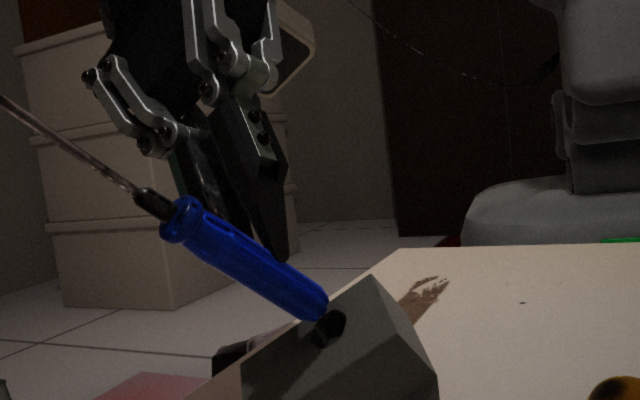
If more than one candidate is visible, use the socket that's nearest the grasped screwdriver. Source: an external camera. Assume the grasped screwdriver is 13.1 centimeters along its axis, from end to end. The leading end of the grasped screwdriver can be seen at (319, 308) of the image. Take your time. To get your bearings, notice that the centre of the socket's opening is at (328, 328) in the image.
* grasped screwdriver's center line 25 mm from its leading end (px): (271, 277)
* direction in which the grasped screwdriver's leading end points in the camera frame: [0.66, 0.53, 0.53]
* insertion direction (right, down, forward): [0.58, 0.66, 0.48]
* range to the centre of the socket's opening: 21.1 cm

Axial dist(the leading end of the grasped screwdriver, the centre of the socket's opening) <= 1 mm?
no
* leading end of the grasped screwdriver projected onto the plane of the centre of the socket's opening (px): (332, 321)
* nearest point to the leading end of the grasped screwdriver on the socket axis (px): (314, 315)

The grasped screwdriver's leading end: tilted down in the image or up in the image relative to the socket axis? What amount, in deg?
up, 9°

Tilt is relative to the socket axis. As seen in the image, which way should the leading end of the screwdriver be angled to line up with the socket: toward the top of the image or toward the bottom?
bottom

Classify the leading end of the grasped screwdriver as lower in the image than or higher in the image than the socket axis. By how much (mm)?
higher, 3 mm

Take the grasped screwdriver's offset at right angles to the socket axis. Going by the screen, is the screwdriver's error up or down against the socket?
The error is up on the screen.
